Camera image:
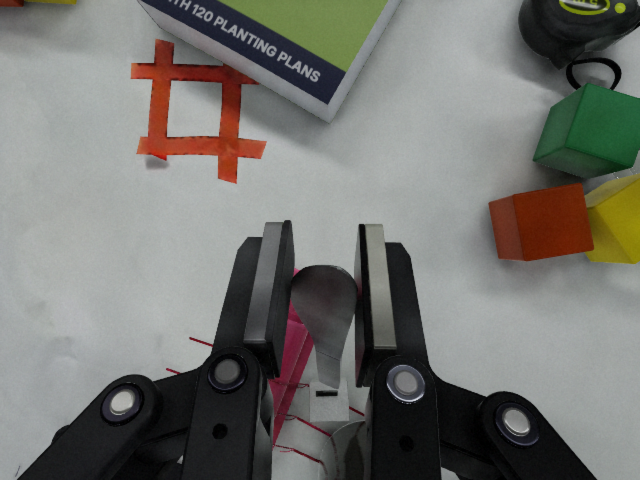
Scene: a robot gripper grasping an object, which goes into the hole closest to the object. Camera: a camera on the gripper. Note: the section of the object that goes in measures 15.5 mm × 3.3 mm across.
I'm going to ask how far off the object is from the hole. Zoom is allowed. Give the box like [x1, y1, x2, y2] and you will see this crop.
[280, 330, 380, 430]
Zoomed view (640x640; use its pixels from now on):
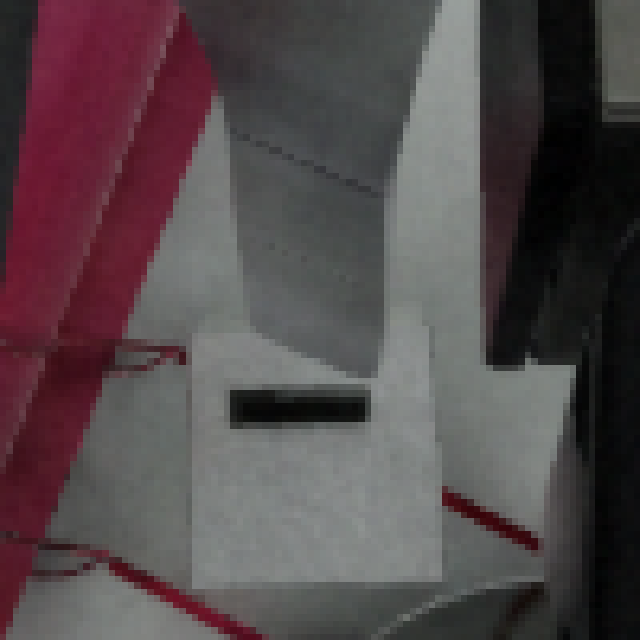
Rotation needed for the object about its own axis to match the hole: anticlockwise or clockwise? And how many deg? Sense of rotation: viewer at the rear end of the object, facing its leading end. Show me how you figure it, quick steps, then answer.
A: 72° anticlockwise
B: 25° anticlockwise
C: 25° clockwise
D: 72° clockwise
Across its leading end, its midline runs from (263, 321) to (368, 367)
Matched to the hole, that would run from (259, 346) to (372, 342)
So it's rolled about 25° clockwise
So: B
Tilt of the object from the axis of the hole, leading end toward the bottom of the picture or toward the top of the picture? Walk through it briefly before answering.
Leading end at (315, 344)
50 mm back along its center line: (309, 275)
If it were straight, that would be at (317, 297)
The difference has a component of 21.5 px toward the top of the picture
At about 11.2 px/mm, that's 21.5 / 11.2 = 1.9 mm
Its rear end leans asin(1.9 / 50) = 2° that way, so its leading end points toward the bottom of the picture
So: down
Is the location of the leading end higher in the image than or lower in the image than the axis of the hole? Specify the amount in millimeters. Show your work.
Leading end at (315, 344), hole at (299, 405)
Gap along the axis ≈ 15.5 mm
Pushed straight in, it lands at (315, 355)
Its miss has a component of 49.9 px toward the top of the picture
Scale that way ≈ 9.11 px/mm
Offset = 49.9 / 9.11 = 5.5 mm
So: higher, 5.5 mm
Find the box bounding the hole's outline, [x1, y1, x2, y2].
[228, 384, 370, 427]
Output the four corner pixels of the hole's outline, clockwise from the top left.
(228, 388), (368, 384), (370, 422), (229, 427)
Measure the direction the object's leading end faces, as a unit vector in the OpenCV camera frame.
[0.03, 0.46, 0.89]
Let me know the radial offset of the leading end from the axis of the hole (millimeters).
5.8 mm
